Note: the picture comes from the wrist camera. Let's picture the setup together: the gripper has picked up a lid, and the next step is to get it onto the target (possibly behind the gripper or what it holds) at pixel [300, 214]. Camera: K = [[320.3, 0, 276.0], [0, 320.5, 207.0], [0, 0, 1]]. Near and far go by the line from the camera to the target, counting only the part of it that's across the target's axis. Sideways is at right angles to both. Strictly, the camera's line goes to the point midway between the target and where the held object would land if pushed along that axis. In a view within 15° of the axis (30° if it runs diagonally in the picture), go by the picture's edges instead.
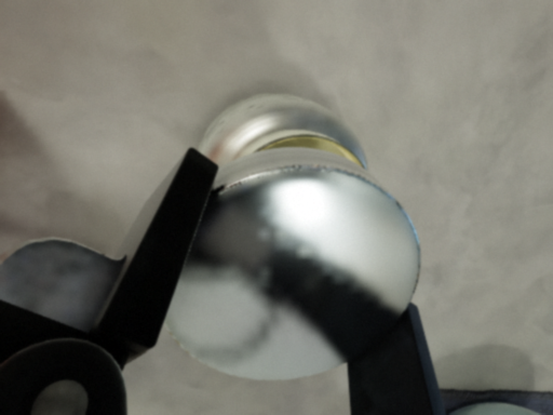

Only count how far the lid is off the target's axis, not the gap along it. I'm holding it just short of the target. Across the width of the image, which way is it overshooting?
To the left.

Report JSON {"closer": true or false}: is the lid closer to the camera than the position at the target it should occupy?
{"closer": true}

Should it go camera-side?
No.

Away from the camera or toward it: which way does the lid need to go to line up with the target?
away

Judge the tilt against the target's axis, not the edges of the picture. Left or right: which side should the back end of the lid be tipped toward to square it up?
Right

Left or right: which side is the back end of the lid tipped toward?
Left

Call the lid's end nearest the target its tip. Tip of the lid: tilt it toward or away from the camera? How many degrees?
Away, 2°
